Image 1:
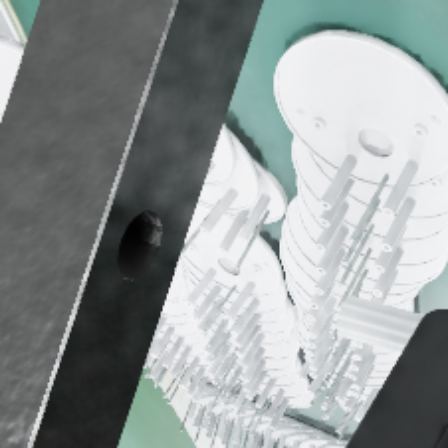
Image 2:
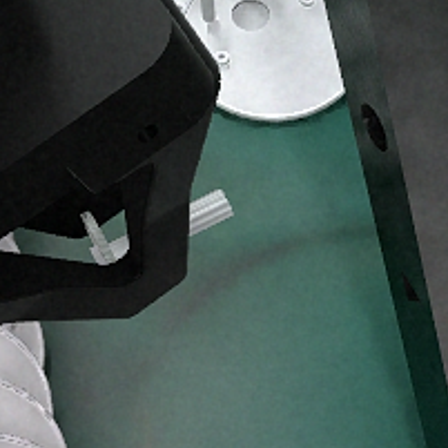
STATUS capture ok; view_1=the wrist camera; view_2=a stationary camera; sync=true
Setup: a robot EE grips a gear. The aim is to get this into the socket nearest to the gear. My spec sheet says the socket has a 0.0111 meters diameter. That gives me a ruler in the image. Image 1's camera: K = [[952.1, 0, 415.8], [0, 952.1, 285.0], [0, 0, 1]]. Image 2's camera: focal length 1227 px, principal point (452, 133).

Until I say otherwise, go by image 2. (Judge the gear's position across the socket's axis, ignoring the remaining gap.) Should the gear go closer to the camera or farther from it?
Farther

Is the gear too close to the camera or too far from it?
Too close

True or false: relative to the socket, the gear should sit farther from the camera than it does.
True

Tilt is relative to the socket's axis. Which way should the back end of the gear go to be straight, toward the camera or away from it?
Toward the camera, by 2°.

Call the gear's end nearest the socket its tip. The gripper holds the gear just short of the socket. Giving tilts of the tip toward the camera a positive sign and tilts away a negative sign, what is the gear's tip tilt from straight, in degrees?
+2°

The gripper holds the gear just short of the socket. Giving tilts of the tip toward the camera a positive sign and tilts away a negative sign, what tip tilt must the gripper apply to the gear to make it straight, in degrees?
-2°

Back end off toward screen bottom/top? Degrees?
Toward screen bottom, 3°

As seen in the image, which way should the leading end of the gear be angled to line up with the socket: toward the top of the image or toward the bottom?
bottom

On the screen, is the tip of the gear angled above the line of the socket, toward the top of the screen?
Yes

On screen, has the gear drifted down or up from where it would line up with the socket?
Down
